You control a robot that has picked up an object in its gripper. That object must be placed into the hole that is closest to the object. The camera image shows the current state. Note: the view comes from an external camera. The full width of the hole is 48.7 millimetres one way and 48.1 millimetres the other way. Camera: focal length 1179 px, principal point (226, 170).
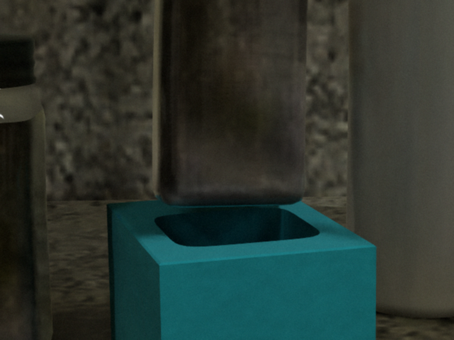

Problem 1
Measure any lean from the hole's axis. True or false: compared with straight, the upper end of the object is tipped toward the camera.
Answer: False
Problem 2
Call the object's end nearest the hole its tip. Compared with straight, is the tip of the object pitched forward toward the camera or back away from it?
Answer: The tip is pitched forward toward the camera.
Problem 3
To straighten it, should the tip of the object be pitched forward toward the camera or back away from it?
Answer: The tip should be pitched back away from the camera.
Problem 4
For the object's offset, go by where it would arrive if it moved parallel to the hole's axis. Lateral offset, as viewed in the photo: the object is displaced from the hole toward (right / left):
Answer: Left
